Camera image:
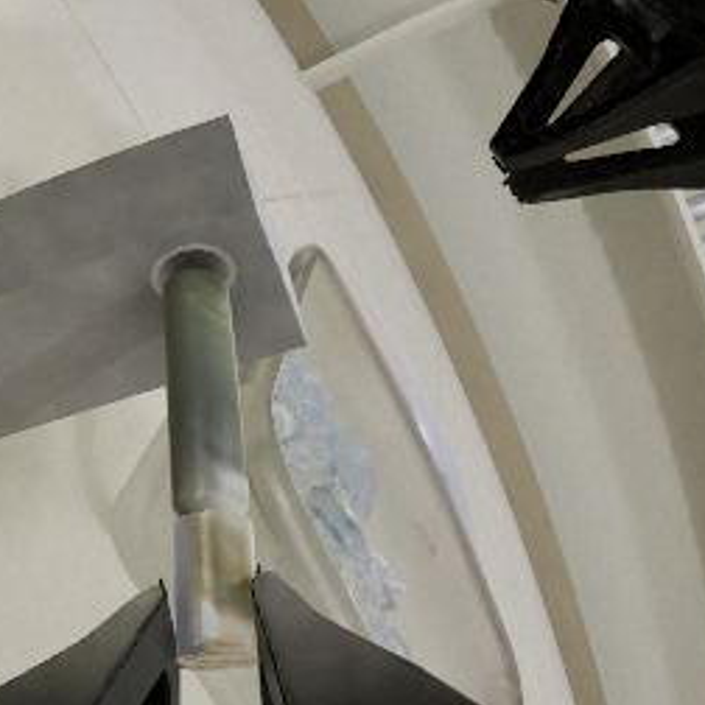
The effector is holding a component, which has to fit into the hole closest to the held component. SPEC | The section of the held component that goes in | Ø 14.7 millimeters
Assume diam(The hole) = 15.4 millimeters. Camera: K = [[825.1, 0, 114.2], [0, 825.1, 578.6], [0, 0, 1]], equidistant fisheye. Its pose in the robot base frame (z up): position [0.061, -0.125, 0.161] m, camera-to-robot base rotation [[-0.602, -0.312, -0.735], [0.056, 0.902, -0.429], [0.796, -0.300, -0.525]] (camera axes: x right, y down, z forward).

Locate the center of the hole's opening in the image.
(193, 275)
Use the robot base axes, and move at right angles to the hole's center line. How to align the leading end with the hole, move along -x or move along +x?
+x
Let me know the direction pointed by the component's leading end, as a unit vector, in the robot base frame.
[0.07, -0.99, 0.10]
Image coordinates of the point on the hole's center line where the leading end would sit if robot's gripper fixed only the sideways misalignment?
(194, 279)
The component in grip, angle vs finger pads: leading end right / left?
right
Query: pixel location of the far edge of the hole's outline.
(197, 299)
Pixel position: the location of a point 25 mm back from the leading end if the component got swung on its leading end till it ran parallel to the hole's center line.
(208, 374)
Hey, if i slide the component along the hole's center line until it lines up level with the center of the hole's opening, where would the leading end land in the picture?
(193, 283)
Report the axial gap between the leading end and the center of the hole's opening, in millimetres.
1 mm
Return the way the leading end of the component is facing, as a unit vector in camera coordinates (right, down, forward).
[-0.01, -0.95, 0.32]
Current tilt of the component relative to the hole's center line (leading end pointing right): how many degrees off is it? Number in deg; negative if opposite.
4
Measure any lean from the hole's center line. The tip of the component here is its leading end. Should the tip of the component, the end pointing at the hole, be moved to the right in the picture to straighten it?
No
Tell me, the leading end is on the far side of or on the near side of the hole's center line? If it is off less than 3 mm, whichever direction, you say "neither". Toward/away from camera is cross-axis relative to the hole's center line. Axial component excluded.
neither
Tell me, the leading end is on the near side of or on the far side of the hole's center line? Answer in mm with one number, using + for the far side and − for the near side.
2
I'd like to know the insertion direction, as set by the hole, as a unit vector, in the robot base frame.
[0.00, -1.00, 0.00]
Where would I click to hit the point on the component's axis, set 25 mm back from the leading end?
(201, 383)
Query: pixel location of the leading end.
(194, 287)
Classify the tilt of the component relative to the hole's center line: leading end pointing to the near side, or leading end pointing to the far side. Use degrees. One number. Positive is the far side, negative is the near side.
-6
